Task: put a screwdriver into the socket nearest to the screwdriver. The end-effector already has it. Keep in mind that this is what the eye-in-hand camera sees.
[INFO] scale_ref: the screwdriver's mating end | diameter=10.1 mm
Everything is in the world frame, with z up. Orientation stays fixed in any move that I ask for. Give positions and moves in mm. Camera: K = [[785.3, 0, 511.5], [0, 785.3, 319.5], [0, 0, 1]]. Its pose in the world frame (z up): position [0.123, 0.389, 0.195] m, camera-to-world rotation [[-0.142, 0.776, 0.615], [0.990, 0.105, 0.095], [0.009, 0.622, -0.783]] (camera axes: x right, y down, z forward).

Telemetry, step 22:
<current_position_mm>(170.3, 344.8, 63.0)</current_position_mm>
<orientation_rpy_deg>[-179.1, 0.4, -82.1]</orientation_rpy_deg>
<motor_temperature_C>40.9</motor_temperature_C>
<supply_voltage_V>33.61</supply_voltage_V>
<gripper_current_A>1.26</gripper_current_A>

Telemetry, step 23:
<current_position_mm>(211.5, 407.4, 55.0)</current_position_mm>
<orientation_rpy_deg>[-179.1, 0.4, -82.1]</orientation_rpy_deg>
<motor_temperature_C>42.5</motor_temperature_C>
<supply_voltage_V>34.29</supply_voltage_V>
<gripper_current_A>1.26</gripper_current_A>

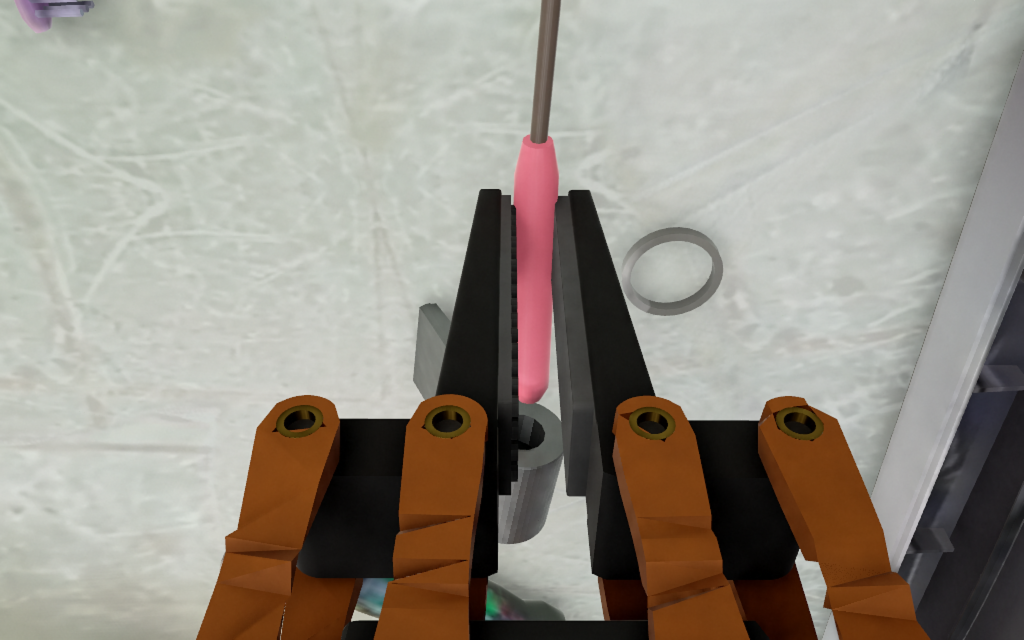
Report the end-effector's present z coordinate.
55.0
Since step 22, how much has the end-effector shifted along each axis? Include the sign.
(41.2, 62.6, -8.0)
